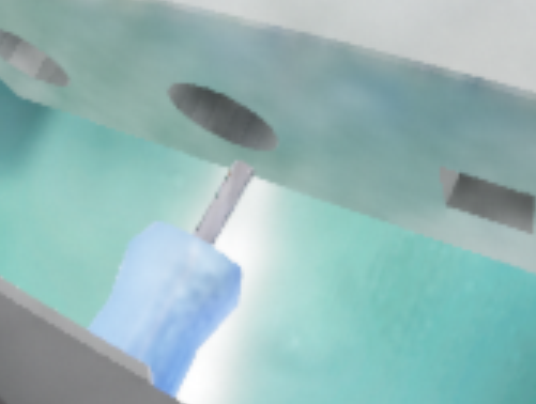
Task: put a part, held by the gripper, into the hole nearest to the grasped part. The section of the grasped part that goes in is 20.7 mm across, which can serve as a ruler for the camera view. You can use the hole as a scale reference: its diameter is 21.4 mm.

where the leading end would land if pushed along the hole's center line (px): [261, 134]
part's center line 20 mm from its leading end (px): [186, 269]
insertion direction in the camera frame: [0.47, -0.84, 0.27]
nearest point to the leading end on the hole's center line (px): [206, 149]
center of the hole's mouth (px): [222, 117]
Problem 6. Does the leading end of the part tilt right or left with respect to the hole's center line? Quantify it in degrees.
2° right
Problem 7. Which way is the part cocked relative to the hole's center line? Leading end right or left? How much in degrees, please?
2° right
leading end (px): [245, 166]
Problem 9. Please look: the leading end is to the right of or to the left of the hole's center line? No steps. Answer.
right
